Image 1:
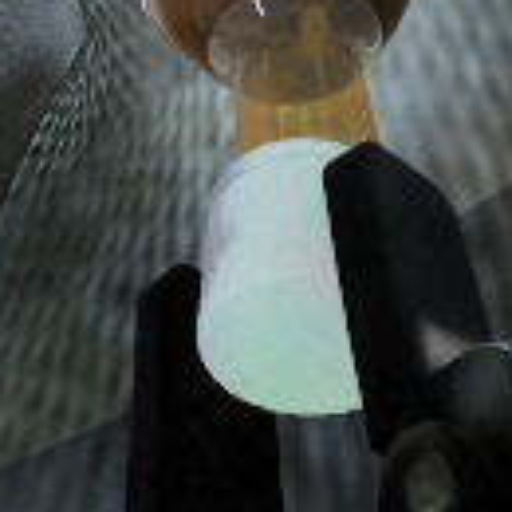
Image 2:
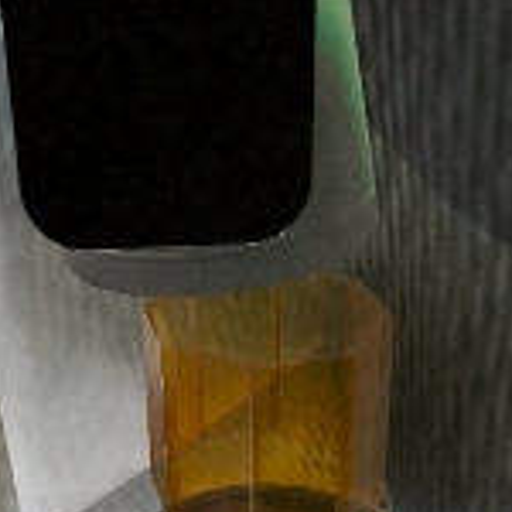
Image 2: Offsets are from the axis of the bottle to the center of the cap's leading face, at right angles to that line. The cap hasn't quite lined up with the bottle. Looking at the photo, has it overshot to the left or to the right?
It has overshot to the left.
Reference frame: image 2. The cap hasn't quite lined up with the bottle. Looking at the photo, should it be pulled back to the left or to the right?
It should be pulled back to the right.
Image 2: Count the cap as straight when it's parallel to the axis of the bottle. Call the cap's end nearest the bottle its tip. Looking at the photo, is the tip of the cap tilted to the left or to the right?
To the right.
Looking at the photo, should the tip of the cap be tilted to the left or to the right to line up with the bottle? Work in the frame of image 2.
To the left.
